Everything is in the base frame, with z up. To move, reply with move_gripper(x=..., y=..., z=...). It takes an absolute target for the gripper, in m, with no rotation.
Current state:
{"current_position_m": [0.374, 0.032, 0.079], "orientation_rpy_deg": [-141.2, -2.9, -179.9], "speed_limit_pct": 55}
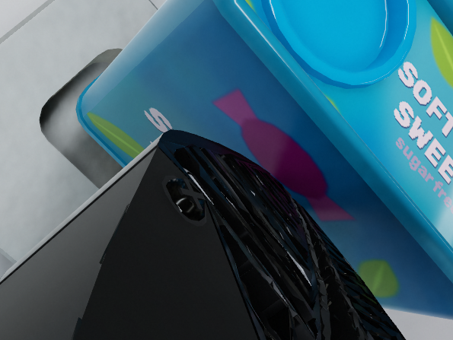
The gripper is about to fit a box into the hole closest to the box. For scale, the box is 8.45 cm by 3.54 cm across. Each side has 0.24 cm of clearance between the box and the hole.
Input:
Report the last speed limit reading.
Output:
55%
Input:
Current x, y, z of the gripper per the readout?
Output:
[0.374, 0.032, 0.079]
